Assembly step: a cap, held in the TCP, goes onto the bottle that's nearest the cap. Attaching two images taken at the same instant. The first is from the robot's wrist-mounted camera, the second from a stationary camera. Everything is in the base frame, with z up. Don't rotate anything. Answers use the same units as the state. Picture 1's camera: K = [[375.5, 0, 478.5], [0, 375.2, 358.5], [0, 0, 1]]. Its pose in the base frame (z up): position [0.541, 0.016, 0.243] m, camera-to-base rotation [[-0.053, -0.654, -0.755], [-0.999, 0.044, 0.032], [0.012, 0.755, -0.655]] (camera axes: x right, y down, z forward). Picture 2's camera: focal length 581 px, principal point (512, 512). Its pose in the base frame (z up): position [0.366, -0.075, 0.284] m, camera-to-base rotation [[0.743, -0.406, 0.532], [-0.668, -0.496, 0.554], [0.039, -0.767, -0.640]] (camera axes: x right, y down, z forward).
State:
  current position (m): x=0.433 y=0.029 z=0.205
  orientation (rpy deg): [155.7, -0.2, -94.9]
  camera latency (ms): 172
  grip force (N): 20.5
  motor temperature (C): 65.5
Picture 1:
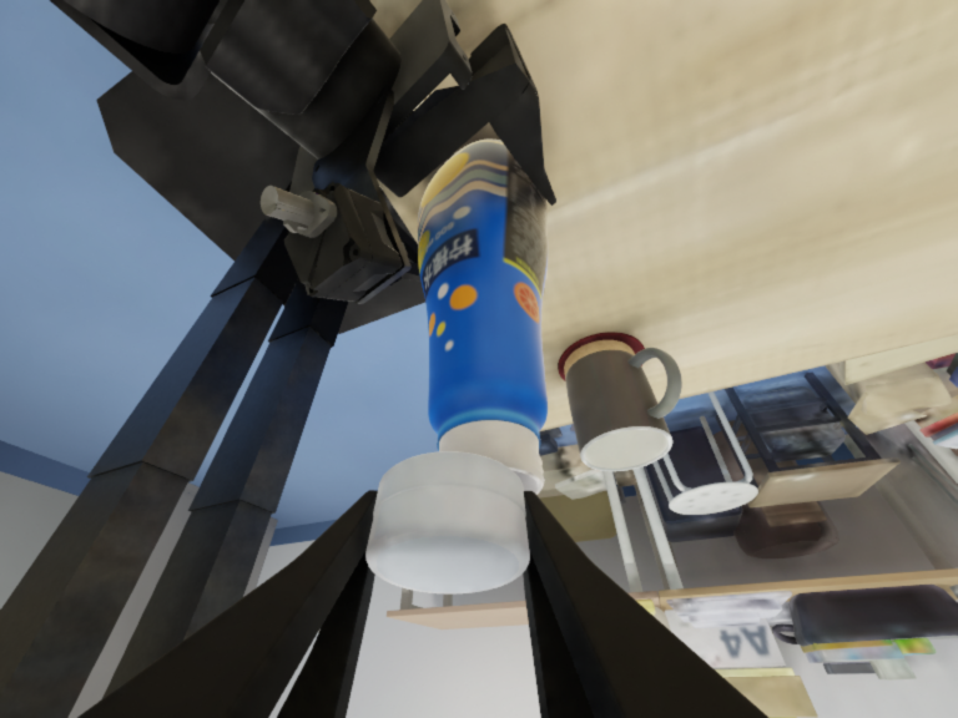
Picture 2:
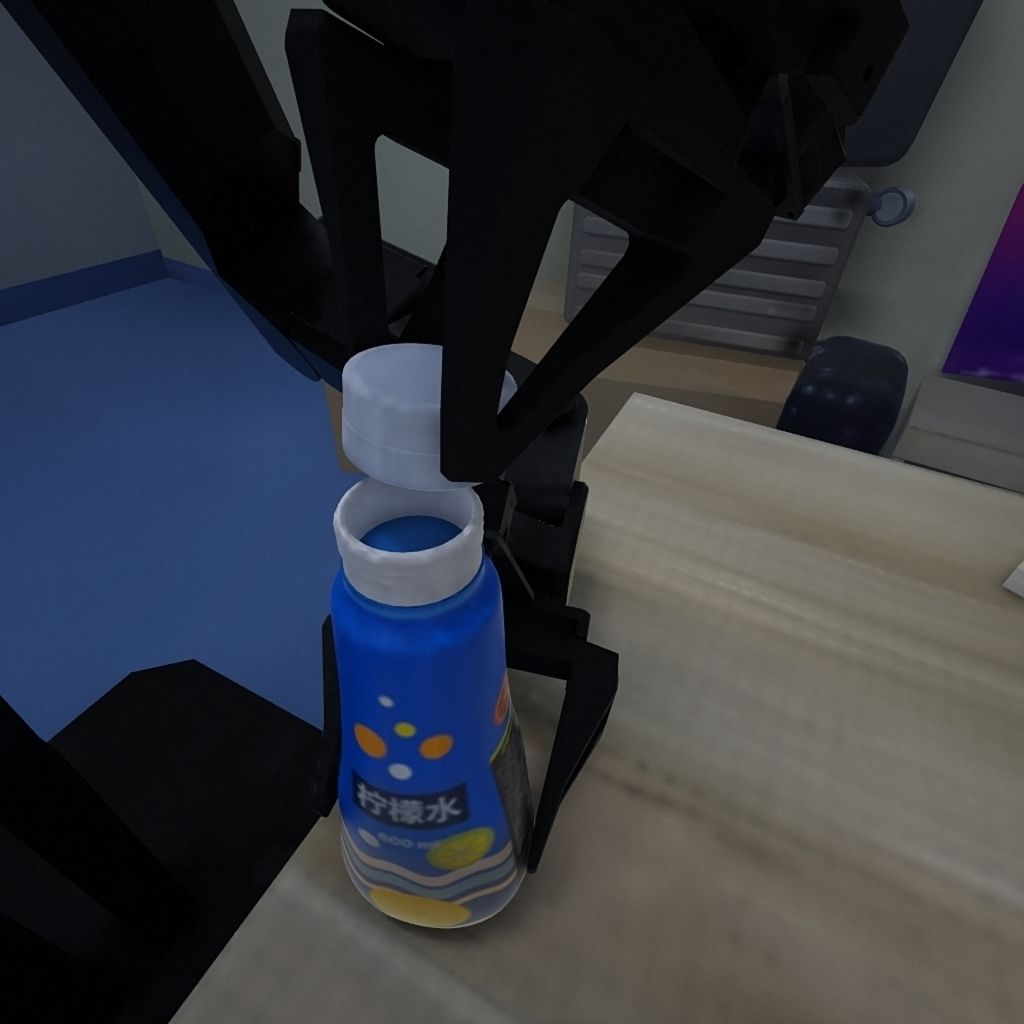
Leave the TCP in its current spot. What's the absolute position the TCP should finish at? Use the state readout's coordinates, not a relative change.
x=0.433 y=0.029 z=0.205

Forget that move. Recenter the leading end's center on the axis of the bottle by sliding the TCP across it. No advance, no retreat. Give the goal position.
x=0.420 y=0.018 z=0.205

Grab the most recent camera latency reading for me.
172 ms
